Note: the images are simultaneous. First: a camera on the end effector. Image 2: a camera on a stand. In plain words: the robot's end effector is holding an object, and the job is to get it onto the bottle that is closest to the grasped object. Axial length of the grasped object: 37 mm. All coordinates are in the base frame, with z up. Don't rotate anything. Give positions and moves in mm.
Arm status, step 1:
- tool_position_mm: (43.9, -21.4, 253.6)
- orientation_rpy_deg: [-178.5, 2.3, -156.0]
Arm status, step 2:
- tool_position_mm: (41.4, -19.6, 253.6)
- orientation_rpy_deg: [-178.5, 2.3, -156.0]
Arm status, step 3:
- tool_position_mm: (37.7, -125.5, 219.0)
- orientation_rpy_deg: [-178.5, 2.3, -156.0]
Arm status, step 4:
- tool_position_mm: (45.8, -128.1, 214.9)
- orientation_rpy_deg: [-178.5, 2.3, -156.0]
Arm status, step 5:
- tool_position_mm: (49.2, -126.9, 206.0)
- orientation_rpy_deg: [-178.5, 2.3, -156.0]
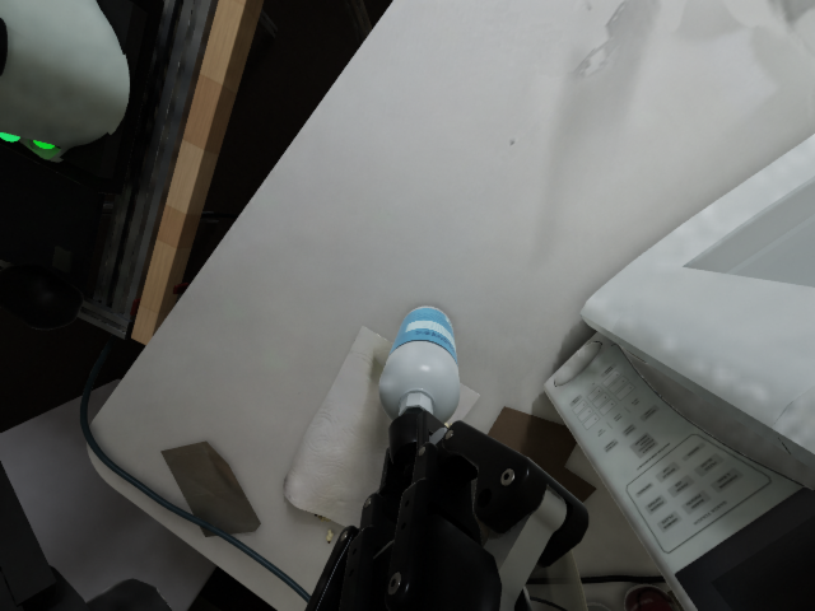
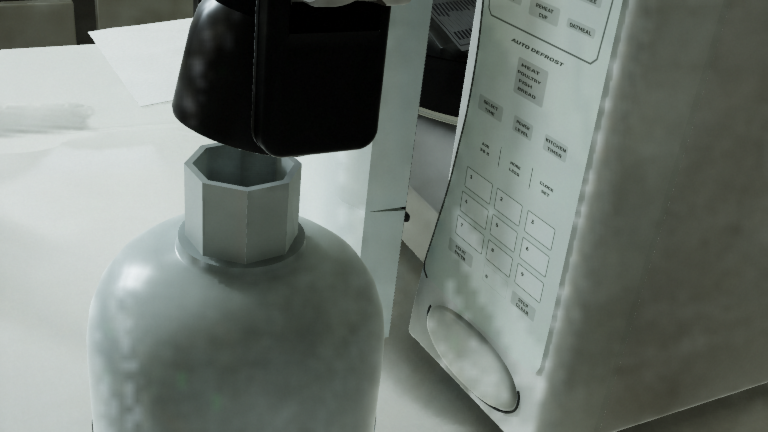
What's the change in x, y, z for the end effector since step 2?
(7.8, -107.3, -47.6)
